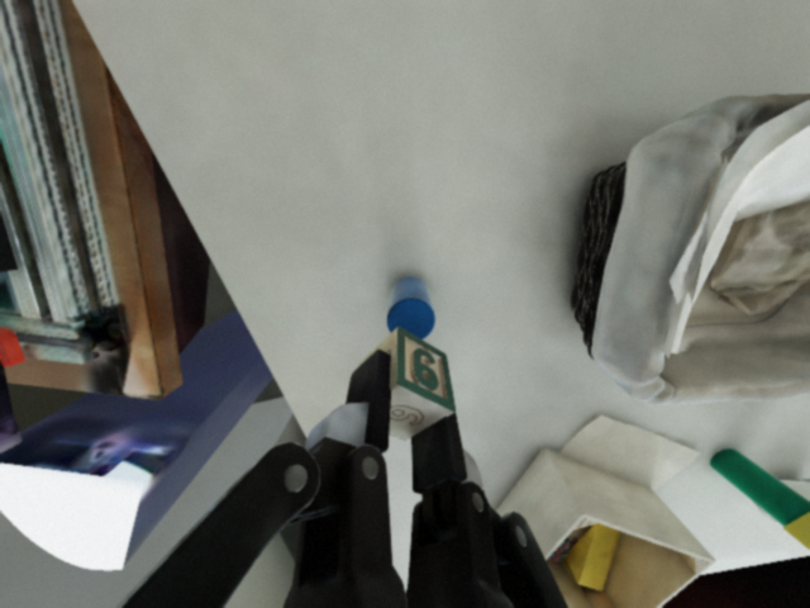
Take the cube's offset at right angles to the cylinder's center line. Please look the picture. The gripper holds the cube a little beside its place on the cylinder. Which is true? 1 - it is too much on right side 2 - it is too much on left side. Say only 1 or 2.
2

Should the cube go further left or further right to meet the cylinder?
right

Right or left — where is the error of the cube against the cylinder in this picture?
Left

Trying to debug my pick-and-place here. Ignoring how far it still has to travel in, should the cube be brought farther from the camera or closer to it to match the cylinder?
Closer

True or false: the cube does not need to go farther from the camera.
True

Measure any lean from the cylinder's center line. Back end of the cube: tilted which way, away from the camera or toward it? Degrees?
Away from the camera, 20°

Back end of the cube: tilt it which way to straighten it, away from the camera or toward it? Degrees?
Toward the camera, 20°
